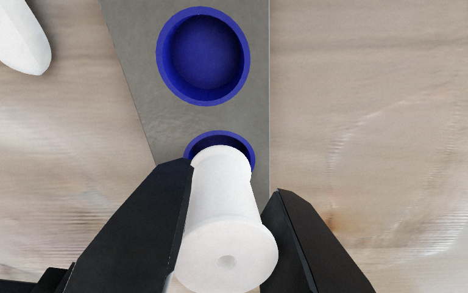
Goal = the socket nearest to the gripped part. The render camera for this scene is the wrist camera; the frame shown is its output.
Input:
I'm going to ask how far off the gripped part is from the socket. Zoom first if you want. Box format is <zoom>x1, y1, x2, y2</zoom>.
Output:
<zoom>100, 73, 320, 293</zoom>
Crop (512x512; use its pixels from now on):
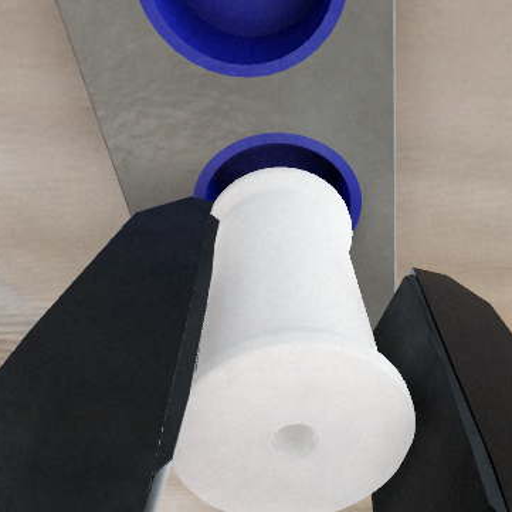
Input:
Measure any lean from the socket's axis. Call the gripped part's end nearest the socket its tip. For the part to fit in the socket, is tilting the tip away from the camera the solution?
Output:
No
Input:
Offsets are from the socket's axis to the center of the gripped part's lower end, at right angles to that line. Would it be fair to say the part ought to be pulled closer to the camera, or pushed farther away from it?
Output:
pulled
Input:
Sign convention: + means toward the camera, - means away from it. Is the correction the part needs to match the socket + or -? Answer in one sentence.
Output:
The correction is +.
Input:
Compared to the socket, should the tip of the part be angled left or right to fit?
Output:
Right.
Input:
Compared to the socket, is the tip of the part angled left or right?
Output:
Left.
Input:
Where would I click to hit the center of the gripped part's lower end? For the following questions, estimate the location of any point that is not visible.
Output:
[279, 232]
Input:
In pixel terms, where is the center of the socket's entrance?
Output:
[278, 207]
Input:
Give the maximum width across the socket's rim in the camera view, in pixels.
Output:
146
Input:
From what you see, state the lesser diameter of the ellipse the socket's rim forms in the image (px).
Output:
119
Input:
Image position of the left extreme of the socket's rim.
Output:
[204, 207]
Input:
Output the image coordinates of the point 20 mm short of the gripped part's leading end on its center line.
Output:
[283, 292]
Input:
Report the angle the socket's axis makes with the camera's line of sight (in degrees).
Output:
36
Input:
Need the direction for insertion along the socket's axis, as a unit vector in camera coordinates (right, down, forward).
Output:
[-0.05, -0.52, 0.85]
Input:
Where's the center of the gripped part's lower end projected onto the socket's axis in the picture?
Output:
[278, 217]
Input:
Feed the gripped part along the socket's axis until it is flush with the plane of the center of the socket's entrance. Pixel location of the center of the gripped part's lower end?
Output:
[279, 222]
